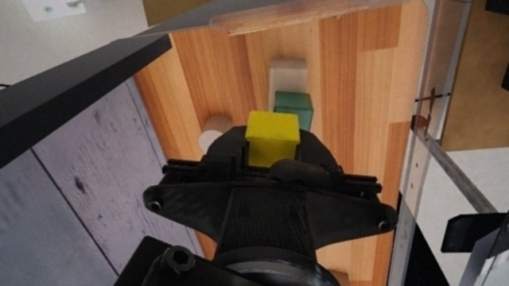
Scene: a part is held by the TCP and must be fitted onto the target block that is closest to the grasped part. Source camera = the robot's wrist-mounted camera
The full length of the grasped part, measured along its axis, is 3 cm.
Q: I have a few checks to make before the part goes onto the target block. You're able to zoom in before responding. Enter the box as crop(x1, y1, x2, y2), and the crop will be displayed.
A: crop(190, 50, 320, 180)
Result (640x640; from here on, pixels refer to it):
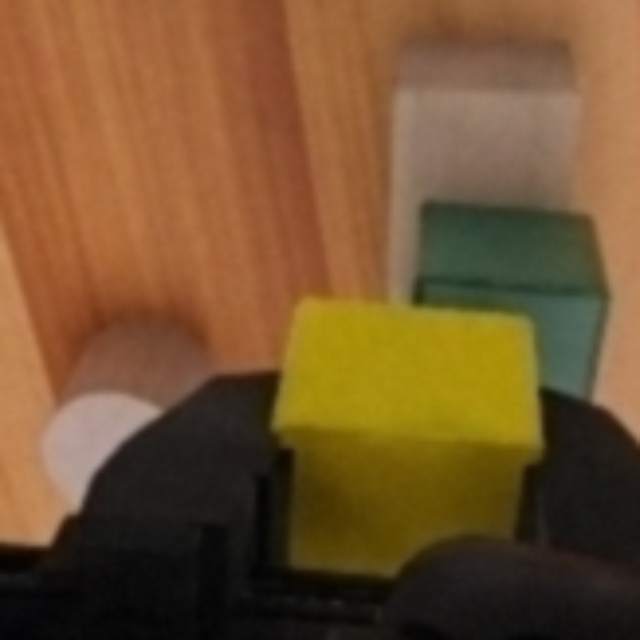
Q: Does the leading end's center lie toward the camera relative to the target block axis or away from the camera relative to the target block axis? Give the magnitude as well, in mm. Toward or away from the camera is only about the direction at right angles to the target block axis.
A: 9.9 mm toward
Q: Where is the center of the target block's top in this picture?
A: [501, 372]
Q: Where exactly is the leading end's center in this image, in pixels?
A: [405, 399]
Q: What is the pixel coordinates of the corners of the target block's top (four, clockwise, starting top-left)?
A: [414, 275], [614, 292], [582, 461], [397, 444]
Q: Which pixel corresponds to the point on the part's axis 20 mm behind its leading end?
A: [399, 487]
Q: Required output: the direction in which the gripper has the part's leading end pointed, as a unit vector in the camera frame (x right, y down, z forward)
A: [0.08, -0.55, 0.83]
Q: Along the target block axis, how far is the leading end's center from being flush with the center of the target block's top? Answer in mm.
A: 25.5 mm
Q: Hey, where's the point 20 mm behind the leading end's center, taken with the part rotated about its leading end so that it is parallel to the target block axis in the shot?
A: [399, 485]
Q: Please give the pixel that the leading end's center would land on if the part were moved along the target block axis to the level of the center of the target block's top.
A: [411, 312]
